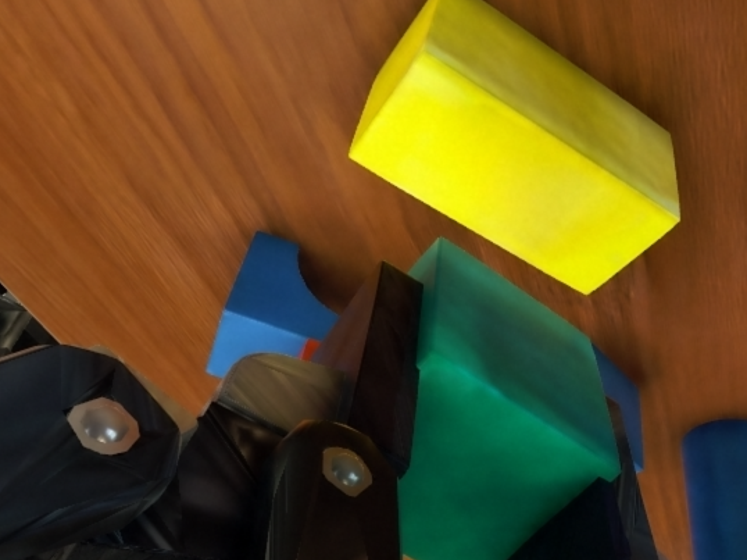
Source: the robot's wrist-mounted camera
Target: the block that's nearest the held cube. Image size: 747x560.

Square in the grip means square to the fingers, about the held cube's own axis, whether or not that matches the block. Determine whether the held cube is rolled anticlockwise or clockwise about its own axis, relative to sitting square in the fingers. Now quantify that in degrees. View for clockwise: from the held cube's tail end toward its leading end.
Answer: 2° clockwise

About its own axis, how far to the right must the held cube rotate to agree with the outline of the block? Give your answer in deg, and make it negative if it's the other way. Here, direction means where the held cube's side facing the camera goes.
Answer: -3

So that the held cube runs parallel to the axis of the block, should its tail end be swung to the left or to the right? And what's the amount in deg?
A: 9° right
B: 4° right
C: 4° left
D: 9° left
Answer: C

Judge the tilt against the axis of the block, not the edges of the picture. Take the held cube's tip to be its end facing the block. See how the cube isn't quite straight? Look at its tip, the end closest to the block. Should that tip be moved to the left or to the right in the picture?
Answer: Right

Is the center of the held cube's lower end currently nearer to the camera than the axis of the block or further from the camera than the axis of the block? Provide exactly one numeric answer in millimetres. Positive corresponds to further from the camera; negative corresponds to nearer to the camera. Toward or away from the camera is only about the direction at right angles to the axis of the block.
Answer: 0

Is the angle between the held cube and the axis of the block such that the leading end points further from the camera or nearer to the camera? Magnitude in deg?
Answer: 17° further

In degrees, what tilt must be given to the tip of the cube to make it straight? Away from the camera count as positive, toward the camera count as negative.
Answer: -17°
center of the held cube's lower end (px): (460, 349)
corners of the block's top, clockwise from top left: (422, 50), (684, 221), (586, 298), (344, 158)
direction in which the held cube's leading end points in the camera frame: [0.03, -0.50, 0.87]
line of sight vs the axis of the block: 39°
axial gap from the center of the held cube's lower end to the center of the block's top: 40 mm
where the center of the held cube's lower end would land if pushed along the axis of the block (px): (481, 188)
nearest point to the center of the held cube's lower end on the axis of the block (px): (502, 352)
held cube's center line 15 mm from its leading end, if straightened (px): (449, 429)
